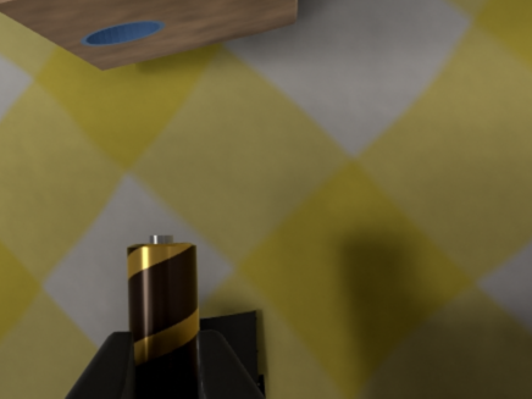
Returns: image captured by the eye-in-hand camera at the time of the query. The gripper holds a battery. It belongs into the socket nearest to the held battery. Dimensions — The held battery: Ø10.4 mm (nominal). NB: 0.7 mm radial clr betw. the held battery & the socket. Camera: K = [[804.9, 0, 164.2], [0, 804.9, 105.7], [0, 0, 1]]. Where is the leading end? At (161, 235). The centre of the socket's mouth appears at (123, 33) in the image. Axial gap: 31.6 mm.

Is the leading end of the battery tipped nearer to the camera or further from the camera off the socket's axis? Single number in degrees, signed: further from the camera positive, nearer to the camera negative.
2

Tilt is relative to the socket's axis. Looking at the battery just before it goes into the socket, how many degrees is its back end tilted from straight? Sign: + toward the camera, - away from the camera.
+2°

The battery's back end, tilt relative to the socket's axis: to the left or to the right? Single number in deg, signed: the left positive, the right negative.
10

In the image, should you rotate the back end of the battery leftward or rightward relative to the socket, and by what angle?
Rightward, 10°

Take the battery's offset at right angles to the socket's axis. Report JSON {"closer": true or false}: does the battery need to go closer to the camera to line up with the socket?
{"closer": false}
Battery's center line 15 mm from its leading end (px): (164, 339)
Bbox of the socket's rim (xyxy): [86, 22, 160, 44]
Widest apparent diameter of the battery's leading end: 66 px
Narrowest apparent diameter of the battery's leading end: 1 px
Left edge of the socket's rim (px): (85, 41)
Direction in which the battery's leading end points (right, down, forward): [-0.03, -0.99, 0.16]
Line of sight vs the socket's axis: 78°
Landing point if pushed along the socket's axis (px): (119, 31)
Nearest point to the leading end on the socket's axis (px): (164, 234)
